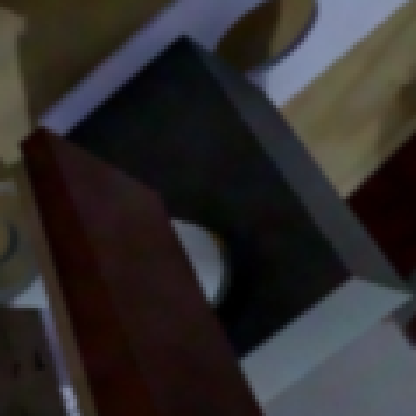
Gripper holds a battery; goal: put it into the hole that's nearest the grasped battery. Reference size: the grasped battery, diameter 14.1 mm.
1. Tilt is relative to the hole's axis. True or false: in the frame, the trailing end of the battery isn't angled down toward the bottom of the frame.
False
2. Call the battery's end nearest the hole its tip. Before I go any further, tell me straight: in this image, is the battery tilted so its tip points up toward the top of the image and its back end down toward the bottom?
Yes
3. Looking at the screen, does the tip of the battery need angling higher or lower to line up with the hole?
Lower
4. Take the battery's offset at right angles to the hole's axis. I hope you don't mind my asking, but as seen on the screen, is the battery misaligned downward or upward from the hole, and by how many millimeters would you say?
Upward, 2.8 mm
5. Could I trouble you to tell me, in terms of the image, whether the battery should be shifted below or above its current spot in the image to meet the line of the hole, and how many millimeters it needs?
Below, 2.8 mm
